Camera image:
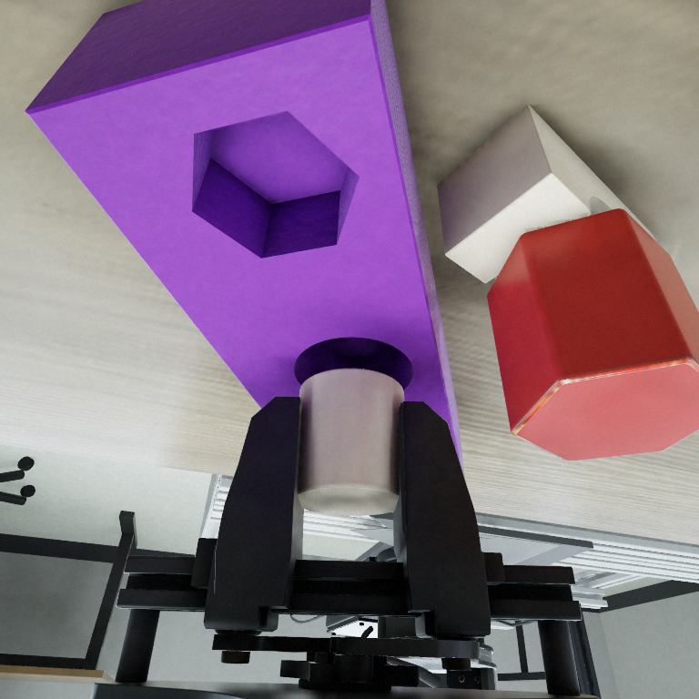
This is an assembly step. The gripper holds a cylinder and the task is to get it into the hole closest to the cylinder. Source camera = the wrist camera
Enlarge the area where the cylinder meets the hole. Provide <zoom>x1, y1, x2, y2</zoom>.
<zoom>190, 260, 490, 560</zoom>
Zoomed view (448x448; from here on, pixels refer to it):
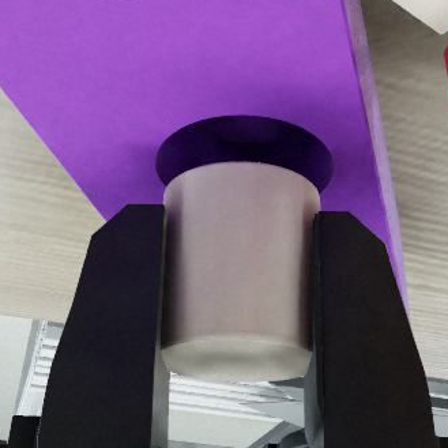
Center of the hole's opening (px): x=244, y=169
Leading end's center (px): x=241, y=197
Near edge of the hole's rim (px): x=246, y=115
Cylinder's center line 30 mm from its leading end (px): x=238, y=359
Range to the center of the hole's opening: 14.2 cm
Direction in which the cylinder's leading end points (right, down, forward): [0.02, -0.86, 0.52]
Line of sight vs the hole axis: 56°
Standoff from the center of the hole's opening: 4.9 mm
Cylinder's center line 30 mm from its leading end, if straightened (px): x=236, y=353
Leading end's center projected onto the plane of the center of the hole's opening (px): x=242, y=175
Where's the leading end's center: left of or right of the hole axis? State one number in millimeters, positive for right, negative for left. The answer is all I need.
-0.3
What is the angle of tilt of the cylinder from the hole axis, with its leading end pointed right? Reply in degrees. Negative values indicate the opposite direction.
-1
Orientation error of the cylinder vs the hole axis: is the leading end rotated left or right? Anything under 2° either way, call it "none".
none
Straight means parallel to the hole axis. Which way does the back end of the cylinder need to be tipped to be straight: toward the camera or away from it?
The back end needs to be tipped toward the camera.
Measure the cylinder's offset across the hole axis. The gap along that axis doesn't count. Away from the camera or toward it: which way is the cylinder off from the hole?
away
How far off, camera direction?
1.9 mm too far from the camera.
